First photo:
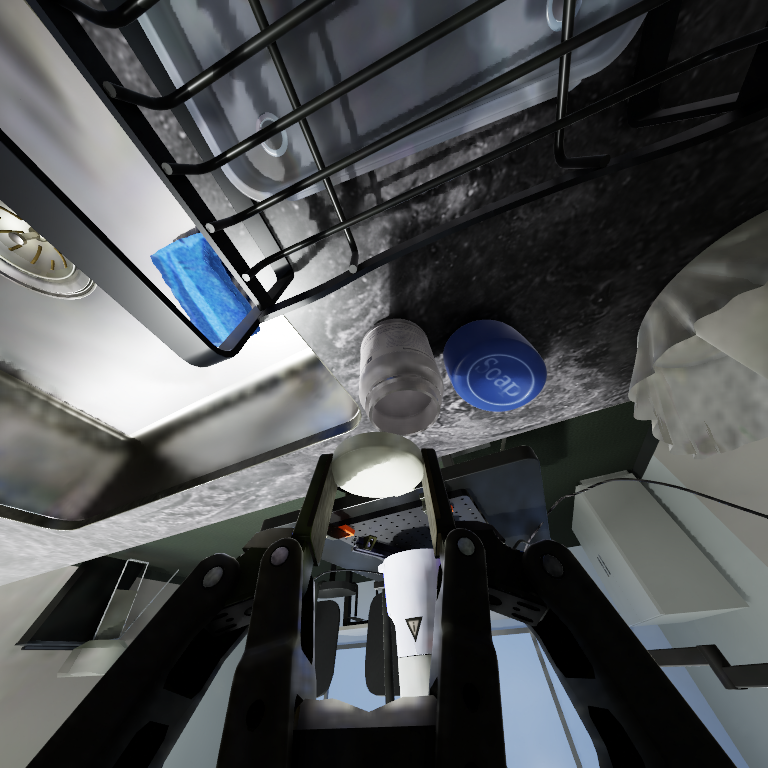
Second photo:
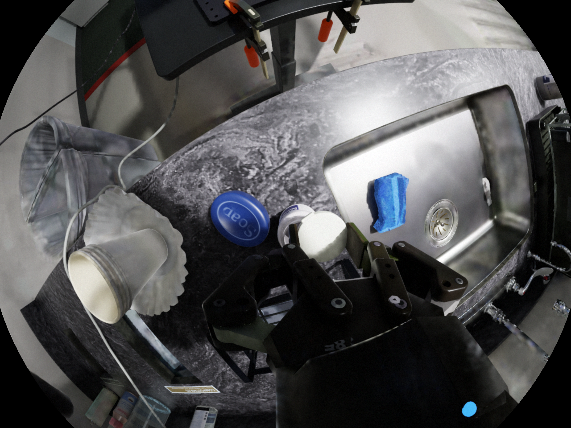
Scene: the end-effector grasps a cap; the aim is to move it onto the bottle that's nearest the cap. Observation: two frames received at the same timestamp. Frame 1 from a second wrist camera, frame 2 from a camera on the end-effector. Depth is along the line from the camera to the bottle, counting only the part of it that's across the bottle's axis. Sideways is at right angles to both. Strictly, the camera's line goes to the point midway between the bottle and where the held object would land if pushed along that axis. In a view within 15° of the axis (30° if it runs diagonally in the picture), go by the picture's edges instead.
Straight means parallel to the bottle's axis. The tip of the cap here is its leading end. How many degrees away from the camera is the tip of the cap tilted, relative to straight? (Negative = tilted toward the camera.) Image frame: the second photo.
-3°

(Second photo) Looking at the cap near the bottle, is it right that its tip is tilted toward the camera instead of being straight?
Yes

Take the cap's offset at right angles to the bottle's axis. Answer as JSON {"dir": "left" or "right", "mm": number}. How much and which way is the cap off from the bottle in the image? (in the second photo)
{"dir": "right", "mm": 17}

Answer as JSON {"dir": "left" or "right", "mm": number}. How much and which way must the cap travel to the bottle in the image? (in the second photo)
{"dir": "left", "mm": 17}

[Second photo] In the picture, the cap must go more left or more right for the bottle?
More left

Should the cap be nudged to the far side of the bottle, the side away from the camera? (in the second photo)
Yes

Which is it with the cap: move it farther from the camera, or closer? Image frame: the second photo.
Move it farther from the camera, 4 mm.

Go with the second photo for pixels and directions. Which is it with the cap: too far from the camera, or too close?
Too close to the camera, 4 mm.
